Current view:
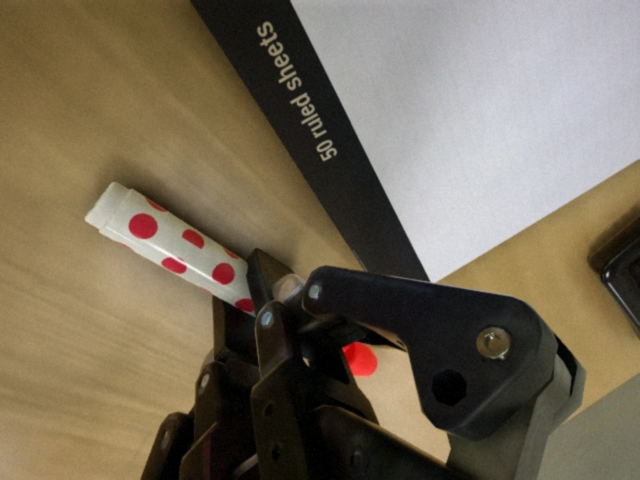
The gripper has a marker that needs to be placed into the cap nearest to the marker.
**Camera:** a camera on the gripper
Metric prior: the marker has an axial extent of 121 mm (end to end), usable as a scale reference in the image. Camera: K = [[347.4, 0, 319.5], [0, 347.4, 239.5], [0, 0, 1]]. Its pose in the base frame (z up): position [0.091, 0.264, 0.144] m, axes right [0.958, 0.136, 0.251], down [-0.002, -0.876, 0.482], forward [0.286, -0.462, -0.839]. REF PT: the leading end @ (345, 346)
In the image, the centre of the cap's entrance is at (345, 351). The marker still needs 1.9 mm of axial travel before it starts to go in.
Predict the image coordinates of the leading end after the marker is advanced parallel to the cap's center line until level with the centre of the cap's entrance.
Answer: (347, 347)
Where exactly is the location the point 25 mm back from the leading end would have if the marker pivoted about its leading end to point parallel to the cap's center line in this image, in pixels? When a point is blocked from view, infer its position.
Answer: (309, 325)
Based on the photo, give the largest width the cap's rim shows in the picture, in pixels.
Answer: 28
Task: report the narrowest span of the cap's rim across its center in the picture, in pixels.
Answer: 19
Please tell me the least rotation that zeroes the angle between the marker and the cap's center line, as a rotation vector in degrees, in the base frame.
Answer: [0, 0, 0]
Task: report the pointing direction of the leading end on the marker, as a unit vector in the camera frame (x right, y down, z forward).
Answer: [0.67, 0.53, 0.51]
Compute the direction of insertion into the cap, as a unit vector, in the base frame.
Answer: [0.79, -0.61, 0.00]
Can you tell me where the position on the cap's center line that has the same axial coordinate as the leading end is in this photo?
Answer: (342, 350)
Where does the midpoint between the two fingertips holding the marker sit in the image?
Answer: (252, 281)
